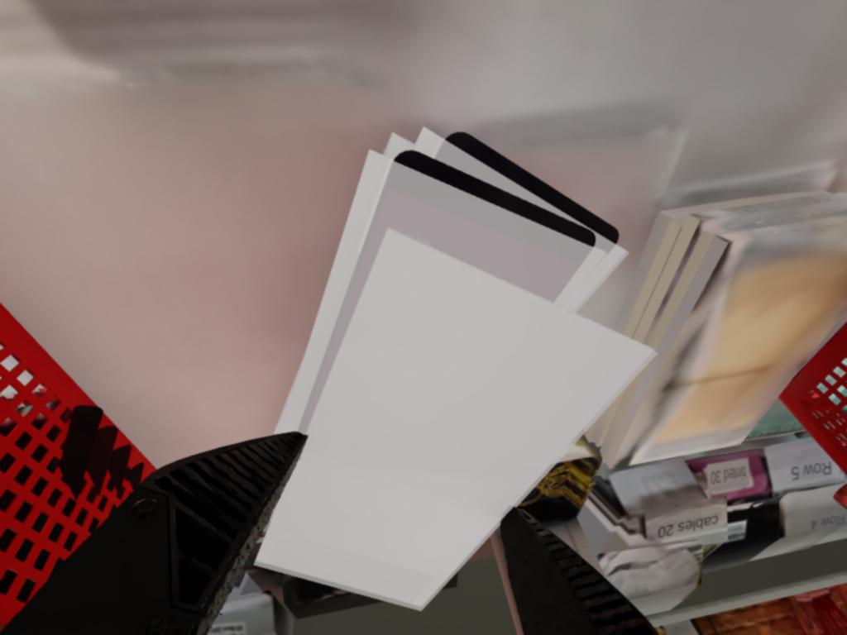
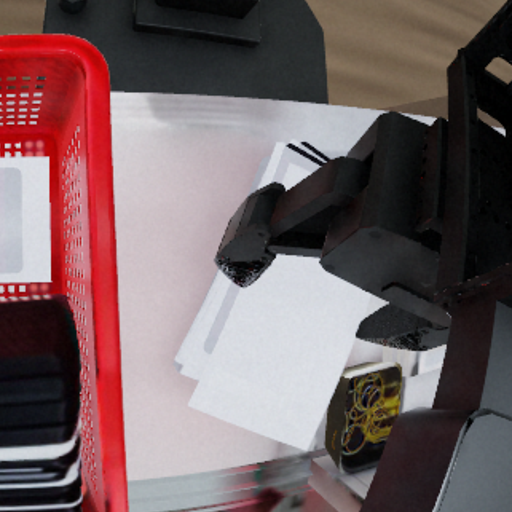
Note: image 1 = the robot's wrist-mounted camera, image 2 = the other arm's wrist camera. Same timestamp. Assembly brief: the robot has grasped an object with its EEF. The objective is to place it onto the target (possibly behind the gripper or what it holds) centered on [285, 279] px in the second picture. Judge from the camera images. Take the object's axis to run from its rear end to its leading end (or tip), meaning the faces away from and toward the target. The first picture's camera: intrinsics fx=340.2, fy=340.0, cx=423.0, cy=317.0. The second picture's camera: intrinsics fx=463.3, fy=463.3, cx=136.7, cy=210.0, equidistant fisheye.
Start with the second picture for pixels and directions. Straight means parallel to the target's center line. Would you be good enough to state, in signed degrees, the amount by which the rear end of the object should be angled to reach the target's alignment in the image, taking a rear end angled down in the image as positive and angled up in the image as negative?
+6°

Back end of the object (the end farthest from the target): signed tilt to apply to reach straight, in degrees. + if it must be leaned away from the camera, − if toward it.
13°

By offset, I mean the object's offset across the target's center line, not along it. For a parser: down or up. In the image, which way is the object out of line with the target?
down

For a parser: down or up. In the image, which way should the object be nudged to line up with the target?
up
